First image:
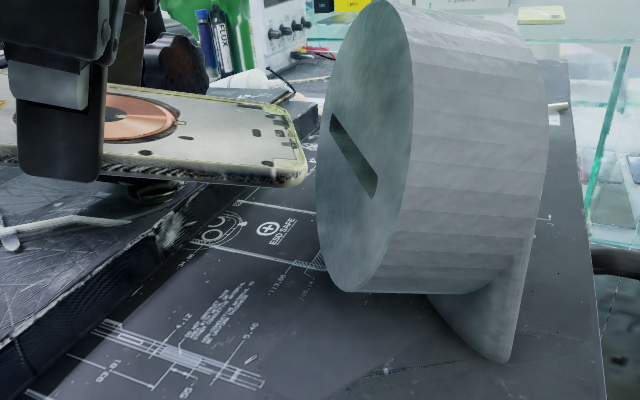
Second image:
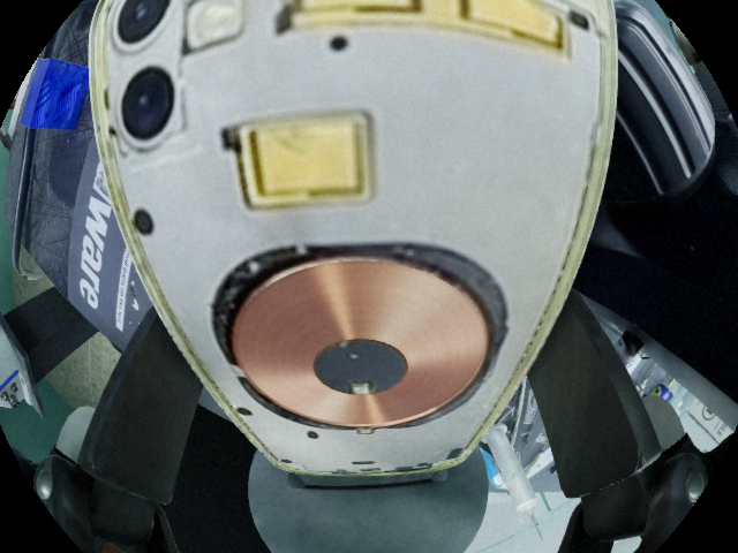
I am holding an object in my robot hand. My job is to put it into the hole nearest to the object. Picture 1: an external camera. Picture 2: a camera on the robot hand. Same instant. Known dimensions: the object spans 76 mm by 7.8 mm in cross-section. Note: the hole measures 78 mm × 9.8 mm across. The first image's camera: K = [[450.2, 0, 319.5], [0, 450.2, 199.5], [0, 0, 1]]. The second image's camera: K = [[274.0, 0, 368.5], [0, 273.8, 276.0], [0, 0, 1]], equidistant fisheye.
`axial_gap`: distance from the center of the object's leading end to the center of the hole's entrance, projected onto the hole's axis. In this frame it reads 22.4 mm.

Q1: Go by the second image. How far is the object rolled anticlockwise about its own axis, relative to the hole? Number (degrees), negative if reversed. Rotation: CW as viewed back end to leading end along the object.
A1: -2
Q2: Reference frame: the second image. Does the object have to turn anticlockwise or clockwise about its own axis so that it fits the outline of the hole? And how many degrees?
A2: anticlockwise, 2°
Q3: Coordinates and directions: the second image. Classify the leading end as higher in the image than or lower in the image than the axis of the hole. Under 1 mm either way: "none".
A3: none
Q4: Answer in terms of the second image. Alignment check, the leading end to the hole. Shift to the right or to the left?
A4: left
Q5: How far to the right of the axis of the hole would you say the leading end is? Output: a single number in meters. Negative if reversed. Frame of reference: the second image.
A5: 0.0018
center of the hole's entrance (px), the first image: (349, 149)
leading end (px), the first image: (297, 141)
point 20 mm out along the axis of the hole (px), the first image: (303, 144)
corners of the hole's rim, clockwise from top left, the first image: (332, 111), (379, 177), (372, 202), (328, 130)
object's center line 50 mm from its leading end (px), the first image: (172, 128)
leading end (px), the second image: (369, 468)
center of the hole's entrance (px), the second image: (367, 479)
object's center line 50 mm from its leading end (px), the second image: (365, 418)
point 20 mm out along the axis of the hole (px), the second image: (365, 469)
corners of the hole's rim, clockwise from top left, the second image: (288, 469), (444, 461), (448, 479), (286, 487)
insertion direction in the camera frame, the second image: [0.03, 0.83, 0.56]
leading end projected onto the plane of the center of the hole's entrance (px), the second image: (370, 480)
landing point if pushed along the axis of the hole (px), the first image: (348, 147)
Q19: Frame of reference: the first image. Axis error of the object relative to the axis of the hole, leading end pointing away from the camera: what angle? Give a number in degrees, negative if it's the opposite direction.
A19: 0
